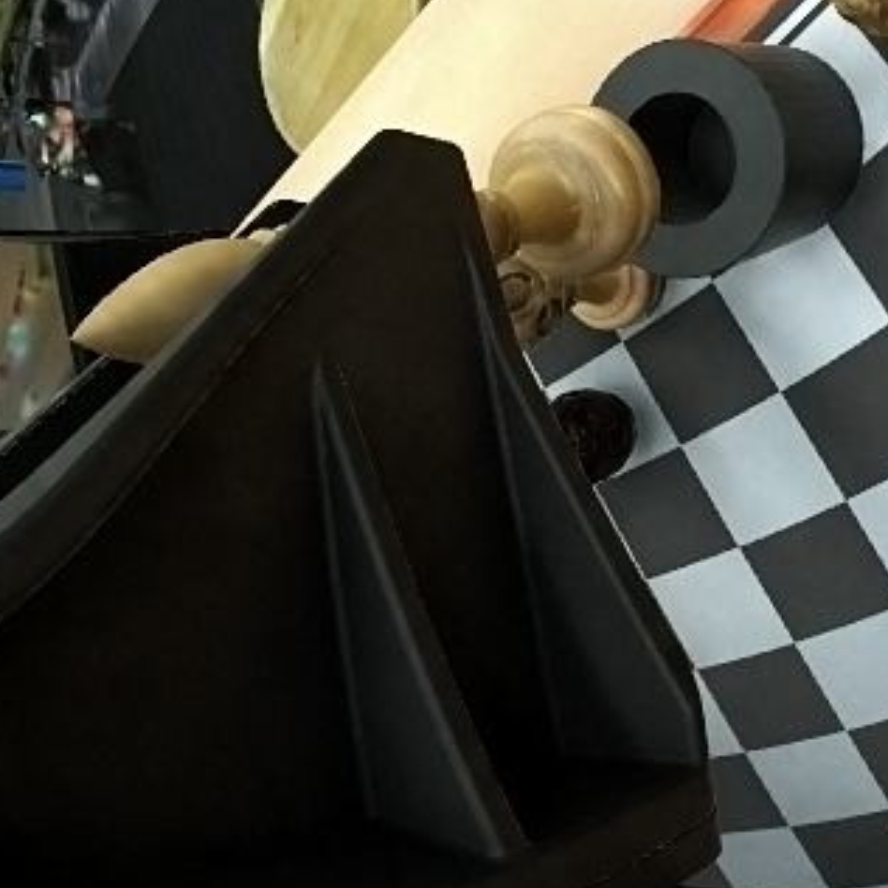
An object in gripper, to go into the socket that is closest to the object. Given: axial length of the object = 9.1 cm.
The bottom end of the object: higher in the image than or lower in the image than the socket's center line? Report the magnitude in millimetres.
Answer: 3.1 mm lower
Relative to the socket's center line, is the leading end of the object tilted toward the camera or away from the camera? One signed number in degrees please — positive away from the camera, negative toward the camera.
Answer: +3
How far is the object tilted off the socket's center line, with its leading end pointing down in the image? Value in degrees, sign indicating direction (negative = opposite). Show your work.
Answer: Leading end at x=585, y=187
50 mm back along its center line: x=366, y=269
If it were straight, that would be at x=346, y=211
The difference has a component of 58.6 px down in the image
At about 7.57 px/mm, that's 58.6 / 7.57 = 7.7 mm
Its tail end leans asin(7.7 / 50) = 9° that way, so its leading end points up in the image
=> -9
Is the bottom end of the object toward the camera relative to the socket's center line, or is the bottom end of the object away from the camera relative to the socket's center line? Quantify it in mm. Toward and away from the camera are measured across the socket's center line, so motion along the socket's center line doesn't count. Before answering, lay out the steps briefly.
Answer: Leading end at x=585, y=187, socket at x=674, y=159
Gap along the axis ≈ 48.8 mm
Pushed straight in, it lands at x=721, y=166
Its miss has a component of 45.7 px toward the camera
Scale that way ≈ 3.85 px/mm
Offset = 45.7 / 3.85 = 11.9 mm
=> 11.9 mm toward
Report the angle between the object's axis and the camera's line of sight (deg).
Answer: 36
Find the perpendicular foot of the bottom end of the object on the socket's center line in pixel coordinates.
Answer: x=532, y=176
